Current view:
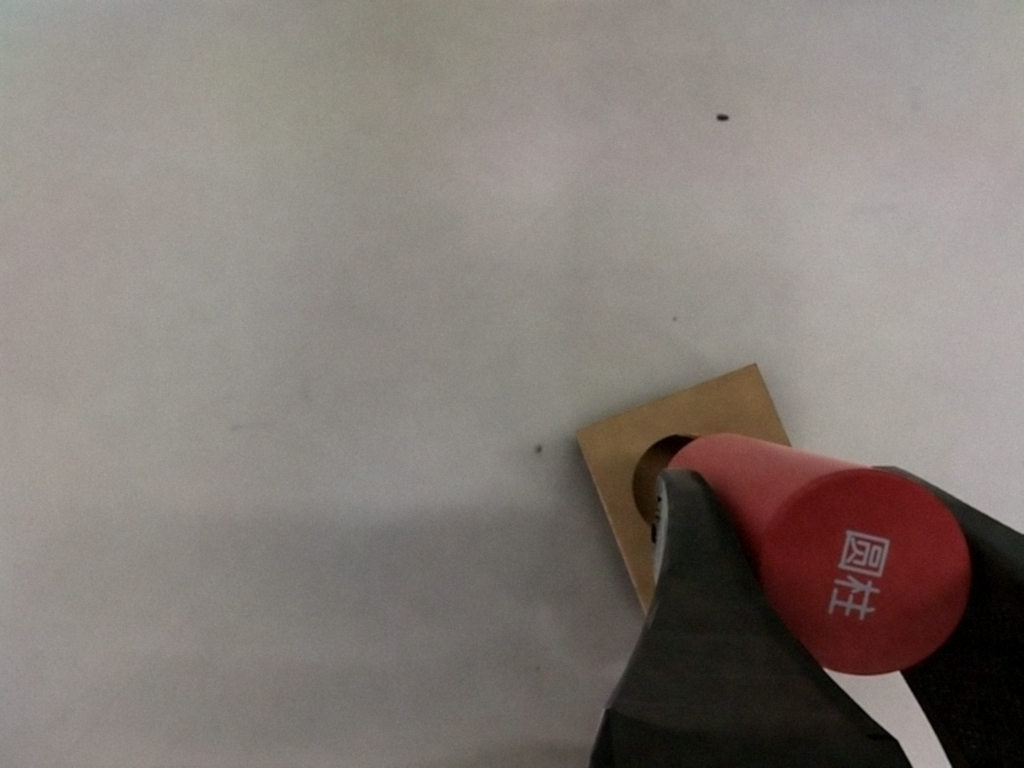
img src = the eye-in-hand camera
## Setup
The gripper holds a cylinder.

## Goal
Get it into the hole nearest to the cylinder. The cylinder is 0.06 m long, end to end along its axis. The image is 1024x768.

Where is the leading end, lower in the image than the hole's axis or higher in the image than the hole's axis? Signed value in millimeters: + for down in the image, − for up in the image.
0.2
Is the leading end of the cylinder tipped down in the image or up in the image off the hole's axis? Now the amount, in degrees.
up, 7°
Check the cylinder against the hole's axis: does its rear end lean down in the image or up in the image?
down
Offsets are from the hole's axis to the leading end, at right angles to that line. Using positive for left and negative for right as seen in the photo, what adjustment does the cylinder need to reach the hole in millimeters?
+2.9 mm
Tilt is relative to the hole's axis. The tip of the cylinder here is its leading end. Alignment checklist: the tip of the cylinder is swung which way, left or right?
left
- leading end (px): (723, 495)
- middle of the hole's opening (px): (689, 487)
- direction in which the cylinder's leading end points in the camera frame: [0.03, -0.02, 1.00]
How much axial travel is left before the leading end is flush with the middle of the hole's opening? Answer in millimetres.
Unclear when looking along the axis: probably 13 to 33 mm. A look from the side would help.
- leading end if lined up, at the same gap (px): (710, 494)
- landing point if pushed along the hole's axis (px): (700, 488)
